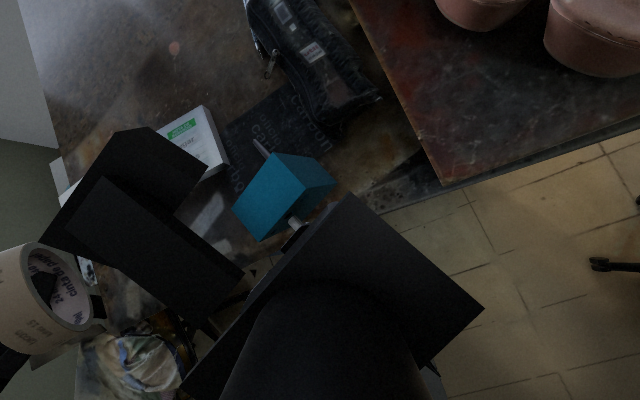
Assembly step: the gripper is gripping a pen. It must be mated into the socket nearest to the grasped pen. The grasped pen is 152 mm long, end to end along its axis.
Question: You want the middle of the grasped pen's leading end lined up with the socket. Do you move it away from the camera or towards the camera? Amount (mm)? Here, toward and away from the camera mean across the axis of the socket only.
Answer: Hard to tell from this view: somewhere between 12.0 mm towards and 6.0 mm away. A closer look or another angle would help.
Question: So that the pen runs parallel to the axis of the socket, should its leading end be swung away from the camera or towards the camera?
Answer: Towards
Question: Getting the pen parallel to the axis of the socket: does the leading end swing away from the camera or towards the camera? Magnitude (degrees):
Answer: 12 deg towards
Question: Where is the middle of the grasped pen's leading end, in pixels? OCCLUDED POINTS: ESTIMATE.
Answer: (292, 219)
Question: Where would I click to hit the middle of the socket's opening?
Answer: (288, 215)
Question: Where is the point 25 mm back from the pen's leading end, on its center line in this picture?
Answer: (310, 238)
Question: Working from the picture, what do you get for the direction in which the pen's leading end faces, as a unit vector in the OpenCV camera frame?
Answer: [-0.68, -0.64, 0.37]
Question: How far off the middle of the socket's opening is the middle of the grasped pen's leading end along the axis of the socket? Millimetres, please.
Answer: 4.9 mm
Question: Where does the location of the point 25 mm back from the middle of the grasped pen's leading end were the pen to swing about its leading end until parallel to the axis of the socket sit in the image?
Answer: (310, 240)
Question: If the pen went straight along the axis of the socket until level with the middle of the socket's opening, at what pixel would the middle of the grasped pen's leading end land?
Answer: (288, 215)
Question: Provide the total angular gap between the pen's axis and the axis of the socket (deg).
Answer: 12
